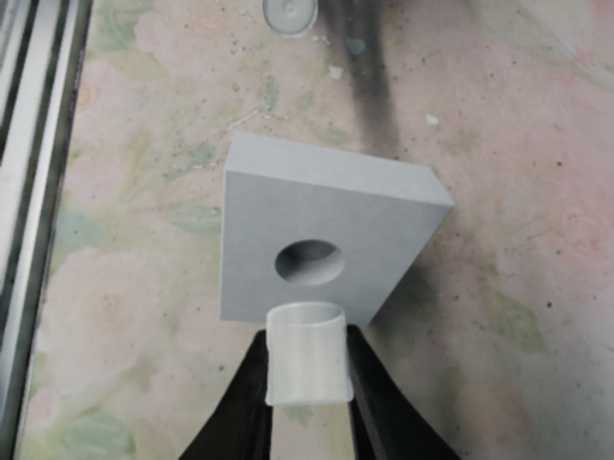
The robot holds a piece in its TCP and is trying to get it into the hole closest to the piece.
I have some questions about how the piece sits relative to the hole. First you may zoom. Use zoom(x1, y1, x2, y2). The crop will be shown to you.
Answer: zoom(130, 170, 400, 440)
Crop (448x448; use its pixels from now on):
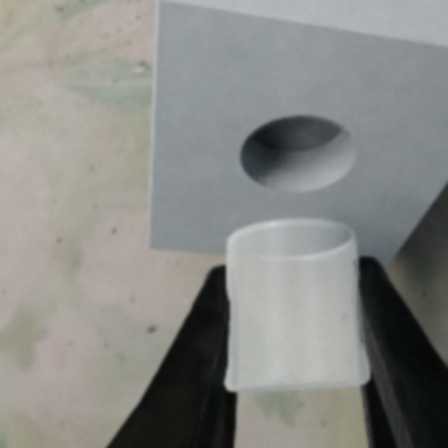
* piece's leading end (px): (291, 239)
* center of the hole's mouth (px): (298, 157)
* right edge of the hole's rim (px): (356, 153)
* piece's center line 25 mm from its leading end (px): (298, 385)
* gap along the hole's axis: 24.3 mm
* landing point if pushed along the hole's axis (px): (286, 147)
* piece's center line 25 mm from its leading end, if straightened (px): (298, 378)
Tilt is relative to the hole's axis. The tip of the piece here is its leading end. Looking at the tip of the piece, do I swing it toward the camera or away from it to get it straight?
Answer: Away
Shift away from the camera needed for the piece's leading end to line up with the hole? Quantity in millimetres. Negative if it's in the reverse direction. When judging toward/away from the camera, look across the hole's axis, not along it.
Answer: 3.7
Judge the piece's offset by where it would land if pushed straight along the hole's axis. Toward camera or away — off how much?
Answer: 3.7 mm toward the camera.
